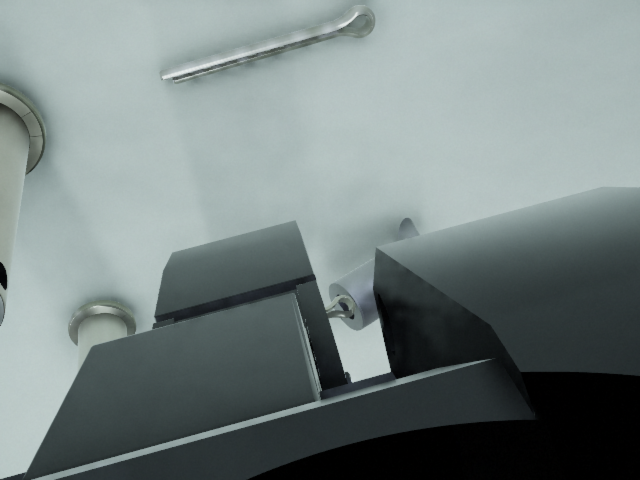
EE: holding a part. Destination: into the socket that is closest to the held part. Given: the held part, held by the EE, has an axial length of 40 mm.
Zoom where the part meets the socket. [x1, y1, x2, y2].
[300, 260, 400, 360]
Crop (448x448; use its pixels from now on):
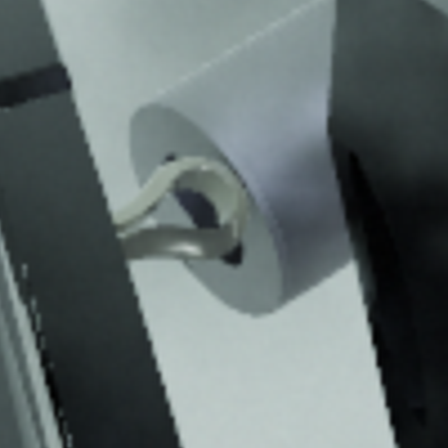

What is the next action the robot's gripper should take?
Tilt the part's back end 10° toward the bottom of the picture, pivoting on its leading end. Shift the part 6.6 mm further from the camera. Then push it straight in.

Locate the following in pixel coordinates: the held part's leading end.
[242, 191]

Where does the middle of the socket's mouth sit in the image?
[203, 210]

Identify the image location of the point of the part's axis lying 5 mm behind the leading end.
[169, 218]

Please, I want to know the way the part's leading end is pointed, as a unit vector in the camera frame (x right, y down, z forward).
[0.87, -0.28, 0.39]

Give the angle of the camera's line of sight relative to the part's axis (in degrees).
66

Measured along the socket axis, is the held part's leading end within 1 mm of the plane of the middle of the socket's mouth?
yes

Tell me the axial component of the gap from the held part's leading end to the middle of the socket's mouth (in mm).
0.1

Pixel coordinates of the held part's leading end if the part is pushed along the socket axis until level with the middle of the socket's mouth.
[243, 191]

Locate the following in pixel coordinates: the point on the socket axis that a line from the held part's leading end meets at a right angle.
[202, 211]

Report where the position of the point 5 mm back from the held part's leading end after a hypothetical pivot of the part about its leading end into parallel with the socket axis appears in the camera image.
[176, 232]

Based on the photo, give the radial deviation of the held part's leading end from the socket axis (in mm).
6.6
